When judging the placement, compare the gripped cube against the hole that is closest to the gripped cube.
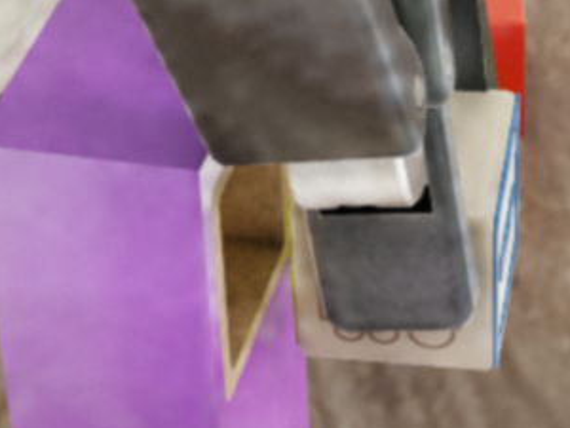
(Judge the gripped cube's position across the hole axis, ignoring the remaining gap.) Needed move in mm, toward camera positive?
18.6 mm

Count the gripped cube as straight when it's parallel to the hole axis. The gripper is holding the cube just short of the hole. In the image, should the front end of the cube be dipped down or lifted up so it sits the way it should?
up

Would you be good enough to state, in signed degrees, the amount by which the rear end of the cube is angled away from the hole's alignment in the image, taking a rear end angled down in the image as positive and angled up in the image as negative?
-2°

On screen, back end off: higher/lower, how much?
Higher, 2°

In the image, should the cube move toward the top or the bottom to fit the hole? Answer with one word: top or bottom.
bottom

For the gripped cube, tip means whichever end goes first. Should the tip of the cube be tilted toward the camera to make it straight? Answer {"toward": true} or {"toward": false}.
{"toward": false}
